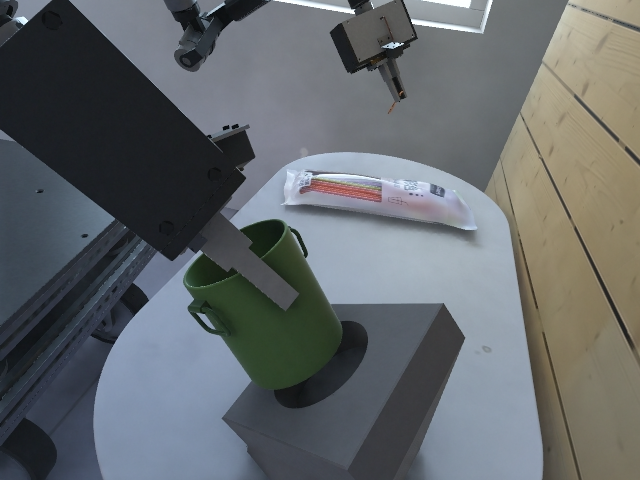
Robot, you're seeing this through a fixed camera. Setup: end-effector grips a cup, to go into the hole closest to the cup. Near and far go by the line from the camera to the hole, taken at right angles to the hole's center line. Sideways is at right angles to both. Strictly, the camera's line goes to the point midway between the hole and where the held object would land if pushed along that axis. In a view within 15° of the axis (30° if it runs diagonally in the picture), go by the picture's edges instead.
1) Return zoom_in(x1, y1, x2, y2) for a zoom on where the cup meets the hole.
zoom_in(190, 230, 430, 470)
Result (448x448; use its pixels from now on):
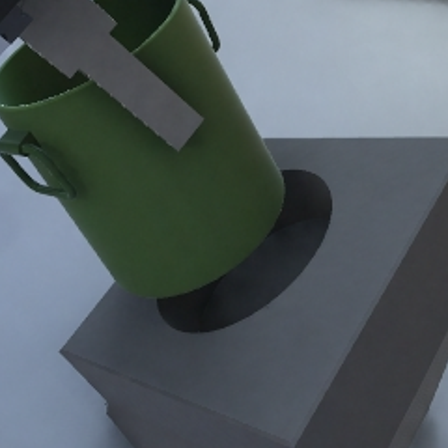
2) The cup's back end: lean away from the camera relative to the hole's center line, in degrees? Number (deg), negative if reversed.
-5
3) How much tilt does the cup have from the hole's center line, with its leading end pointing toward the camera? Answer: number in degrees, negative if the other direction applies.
-5
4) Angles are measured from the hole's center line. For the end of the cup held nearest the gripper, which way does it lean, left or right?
right
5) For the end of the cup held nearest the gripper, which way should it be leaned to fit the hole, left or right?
left
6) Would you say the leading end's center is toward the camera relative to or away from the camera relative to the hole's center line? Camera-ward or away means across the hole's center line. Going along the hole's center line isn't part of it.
away
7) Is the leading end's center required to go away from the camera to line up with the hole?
no
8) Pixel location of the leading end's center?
(197, 222)
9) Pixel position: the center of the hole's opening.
(242, 244)
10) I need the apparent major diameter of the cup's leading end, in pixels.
197 px
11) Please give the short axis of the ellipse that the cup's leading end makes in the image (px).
108 px
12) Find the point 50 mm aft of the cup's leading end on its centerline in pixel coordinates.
(137, 125)
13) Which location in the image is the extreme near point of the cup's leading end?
(233, 270)
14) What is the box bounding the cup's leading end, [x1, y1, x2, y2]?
[112, 156, 285, 298]
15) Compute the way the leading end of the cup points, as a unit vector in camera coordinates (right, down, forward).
[0.43, 0.81, 0.39]
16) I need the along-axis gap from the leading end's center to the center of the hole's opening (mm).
8.2 mm
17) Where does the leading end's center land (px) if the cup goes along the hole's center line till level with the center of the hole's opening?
(208, 236)
